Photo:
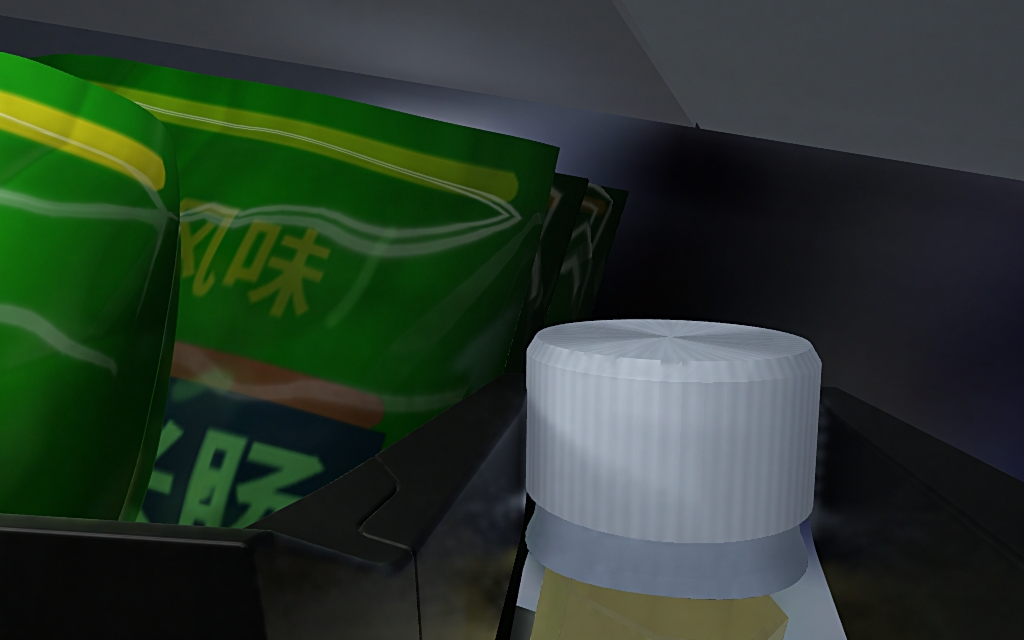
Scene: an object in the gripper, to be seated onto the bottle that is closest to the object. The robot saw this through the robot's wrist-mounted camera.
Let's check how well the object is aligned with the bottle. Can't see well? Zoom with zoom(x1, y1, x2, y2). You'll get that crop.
zoom(450, 210, 870, 630)
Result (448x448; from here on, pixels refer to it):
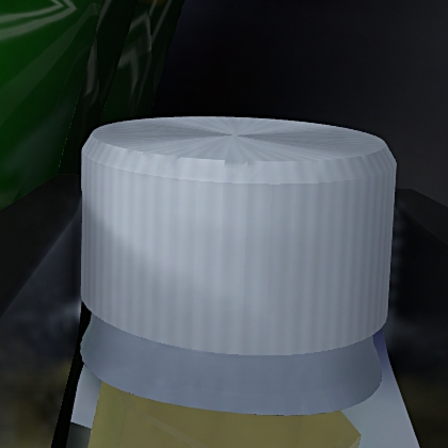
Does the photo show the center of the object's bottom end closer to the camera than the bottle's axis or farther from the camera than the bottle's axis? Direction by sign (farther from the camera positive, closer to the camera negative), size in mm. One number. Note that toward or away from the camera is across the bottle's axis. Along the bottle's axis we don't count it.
2.3
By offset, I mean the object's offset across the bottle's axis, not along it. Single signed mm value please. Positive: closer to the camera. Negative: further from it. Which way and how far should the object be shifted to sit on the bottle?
2.3
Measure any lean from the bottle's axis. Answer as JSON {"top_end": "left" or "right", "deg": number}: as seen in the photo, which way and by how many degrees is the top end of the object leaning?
{"top_end": "left", "deg": 10.6}
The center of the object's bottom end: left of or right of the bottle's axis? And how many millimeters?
left, 1.7 mm
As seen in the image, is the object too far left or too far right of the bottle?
Too far left
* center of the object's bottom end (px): [227, 344]
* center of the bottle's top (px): [229, 395]
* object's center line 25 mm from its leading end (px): [233, 146]
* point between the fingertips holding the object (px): [212, 219]
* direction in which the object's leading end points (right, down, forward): [-0.01, 0.99, 0.13]
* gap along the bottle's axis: 5.4 mm
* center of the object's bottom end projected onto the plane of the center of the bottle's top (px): [217, 383]
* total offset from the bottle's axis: 2.9 mm
